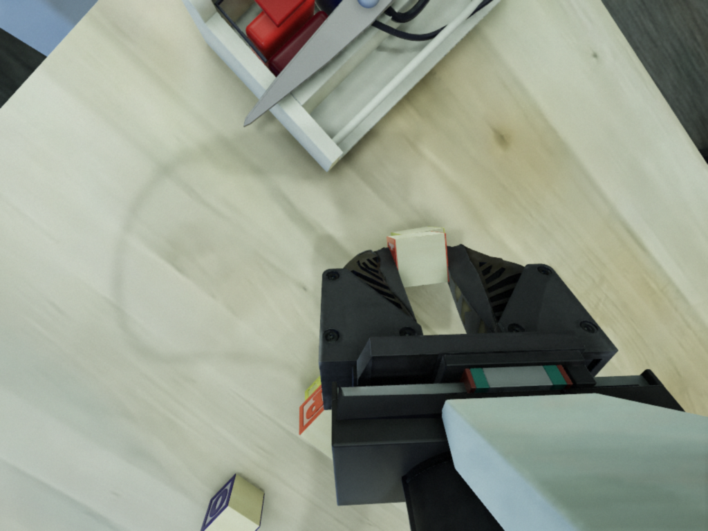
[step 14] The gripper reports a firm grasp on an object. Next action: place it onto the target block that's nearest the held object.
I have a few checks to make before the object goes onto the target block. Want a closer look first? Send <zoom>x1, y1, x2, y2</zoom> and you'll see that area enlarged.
<zoom>340, 180, 500, 340</zoom>
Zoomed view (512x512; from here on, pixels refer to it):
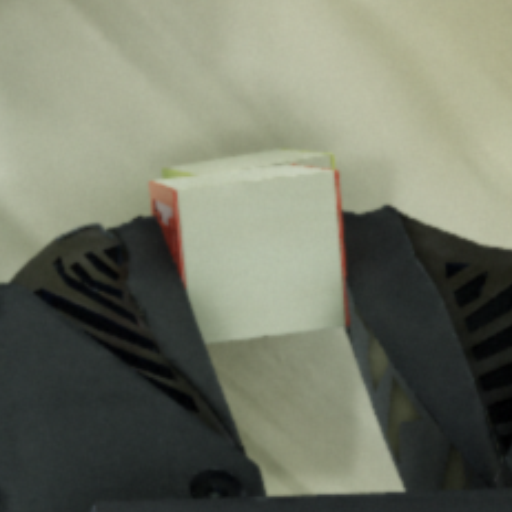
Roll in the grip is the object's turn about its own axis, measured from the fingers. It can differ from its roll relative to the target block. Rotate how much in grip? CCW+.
-6°
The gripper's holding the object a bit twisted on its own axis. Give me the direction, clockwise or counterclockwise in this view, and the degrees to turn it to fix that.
Clockwise, 6°
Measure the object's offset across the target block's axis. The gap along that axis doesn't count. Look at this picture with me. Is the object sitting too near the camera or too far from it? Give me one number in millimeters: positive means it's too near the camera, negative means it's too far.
+10.4 mm
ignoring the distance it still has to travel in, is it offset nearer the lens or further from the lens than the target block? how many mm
nearer the lens, 10.4 mm
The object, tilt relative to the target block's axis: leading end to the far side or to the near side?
Far side
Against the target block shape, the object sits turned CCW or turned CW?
CW
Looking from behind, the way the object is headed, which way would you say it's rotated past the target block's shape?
Clockwise.
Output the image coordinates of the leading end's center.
[226, 241]
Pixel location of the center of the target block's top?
[274, 231]
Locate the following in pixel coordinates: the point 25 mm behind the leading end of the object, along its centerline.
[257, 256]
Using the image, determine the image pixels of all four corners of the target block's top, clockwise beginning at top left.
[197, 175], [334, 152], [347, 285], [214, 310]
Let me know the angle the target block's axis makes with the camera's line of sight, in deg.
23 deg
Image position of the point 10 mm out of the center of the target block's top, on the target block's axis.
[292, 237]
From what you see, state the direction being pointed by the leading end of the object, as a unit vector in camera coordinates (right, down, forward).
[-0.05, -0.14, 0.99]
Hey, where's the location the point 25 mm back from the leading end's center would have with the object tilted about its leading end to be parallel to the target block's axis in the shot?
[271, 257]
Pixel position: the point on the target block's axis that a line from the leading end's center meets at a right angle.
[279, 233]
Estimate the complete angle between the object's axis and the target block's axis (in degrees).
6 deg
